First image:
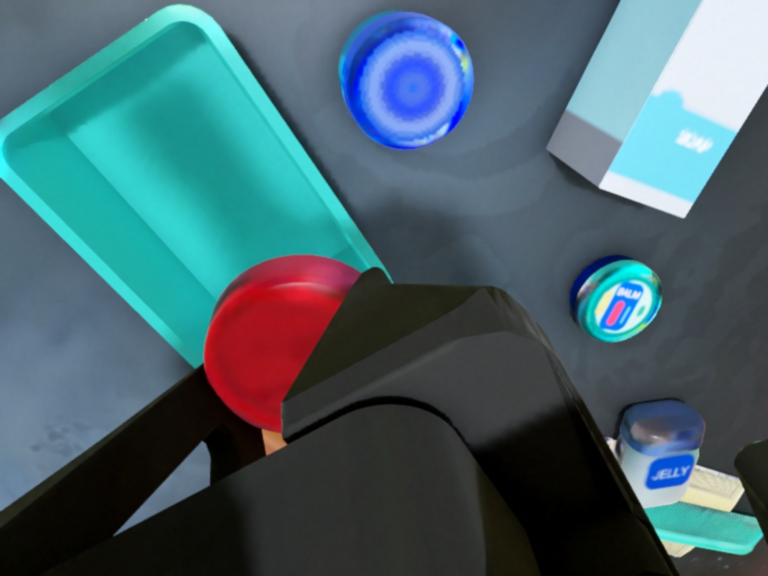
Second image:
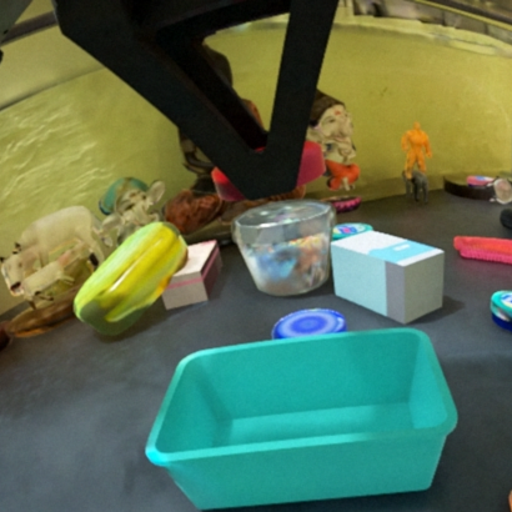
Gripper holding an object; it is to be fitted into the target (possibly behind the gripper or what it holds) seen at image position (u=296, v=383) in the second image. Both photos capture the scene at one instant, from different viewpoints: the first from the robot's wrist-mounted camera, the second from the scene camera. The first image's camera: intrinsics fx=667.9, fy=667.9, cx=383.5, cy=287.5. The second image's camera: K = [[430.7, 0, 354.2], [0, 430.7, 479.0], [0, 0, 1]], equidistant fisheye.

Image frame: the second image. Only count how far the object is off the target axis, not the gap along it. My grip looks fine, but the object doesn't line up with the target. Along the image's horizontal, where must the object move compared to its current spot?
To the left of it.
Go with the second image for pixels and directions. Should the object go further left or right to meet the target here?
left
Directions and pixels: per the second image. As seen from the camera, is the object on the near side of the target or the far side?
far
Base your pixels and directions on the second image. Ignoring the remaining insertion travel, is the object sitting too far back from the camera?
Yes.
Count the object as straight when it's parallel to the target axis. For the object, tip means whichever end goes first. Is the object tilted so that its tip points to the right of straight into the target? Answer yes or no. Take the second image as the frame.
yes
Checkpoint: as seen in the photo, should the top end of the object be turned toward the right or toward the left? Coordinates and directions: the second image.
right
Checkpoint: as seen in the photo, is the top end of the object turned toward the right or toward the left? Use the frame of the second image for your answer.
left
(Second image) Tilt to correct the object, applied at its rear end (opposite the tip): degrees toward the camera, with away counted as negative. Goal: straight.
-5.2°
